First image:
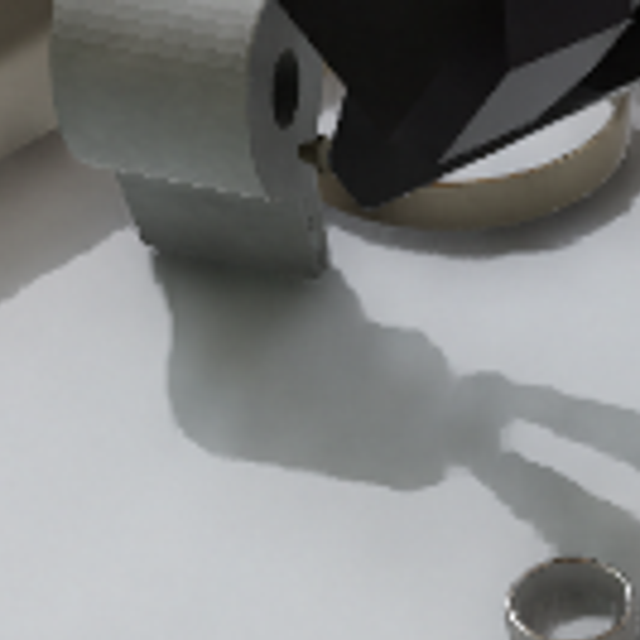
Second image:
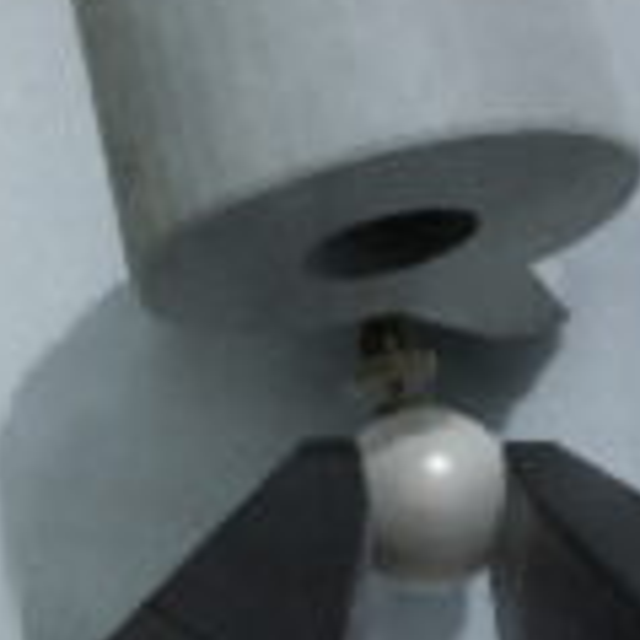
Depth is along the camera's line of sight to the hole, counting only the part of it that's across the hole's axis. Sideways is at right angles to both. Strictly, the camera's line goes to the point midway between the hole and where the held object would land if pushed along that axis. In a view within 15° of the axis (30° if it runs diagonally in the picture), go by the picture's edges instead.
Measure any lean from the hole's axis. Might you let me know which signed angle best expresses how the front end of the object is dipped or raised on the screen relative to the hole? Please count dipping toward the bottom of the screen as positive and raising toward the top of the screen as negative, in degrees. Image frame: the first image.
+4.3°

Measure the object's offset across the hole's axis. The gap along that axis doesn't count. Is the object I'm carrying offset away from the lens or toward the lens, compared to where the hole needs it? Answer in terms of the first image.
It's offset away from the lens.

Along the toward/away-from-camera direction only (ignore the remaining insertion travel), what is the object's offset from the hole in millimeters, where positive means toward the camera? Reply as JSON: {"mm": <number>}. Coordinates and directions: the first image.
{"mm": -2}

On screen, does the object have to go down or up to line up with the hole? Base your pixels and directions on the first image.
Up

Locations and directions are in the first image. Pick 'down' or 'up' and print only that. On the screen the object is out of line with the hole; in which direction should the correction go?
up

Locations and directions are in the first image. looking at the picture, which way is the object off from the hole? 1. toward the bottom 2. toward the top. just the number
1
